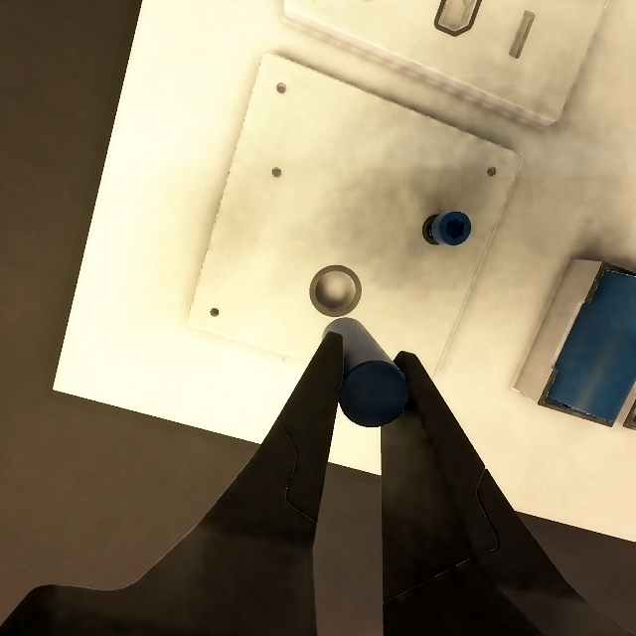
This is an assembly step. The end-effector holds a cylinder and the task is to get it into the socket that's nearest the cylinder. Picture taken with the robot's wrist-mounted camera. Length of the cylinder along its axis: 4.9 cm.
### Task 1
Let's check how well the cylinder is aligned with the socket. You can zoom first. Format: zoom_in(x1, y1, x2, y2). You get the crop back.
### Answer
zoom_in(240, 230, 420, 410)
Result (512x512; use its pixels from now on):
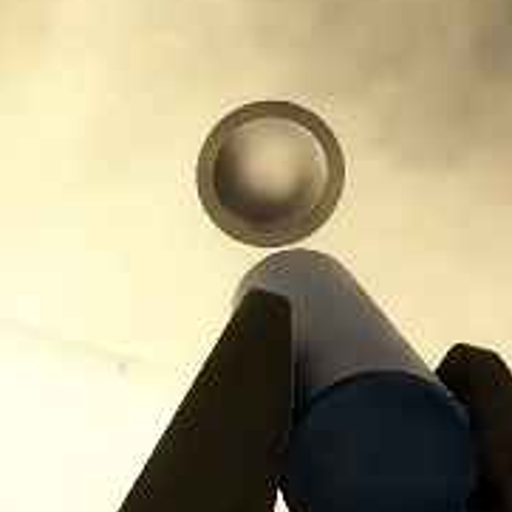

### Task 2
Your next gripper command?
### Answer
Shift the cylinder 0.1 cm right and 1.2 cm up in the image. Then slide it straight in.

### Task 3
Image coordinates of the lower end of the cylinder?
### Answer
[296, 312]

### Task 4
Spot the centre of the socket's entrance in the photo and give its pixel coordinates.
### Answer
[270, 175]

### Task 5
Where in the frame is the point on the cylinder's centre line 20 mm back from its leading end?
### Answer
[322, 361]

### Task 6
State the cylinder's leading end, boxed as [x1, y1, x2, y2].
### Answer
[230, 247, 362, 376]

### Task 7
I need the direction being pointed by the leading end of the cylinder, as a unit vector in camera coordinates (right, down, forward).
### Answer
[-0.07, -0.20, 0.98]

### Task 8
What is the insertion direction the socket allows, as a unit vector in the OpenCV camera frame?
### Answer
[-0.08, -0.21, 0.97]

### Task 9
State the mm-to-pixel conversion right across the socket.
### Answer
6.7

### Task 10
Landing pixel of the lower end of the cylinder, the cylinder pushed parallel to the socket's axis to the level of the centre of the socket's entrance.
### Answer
[261, 252]
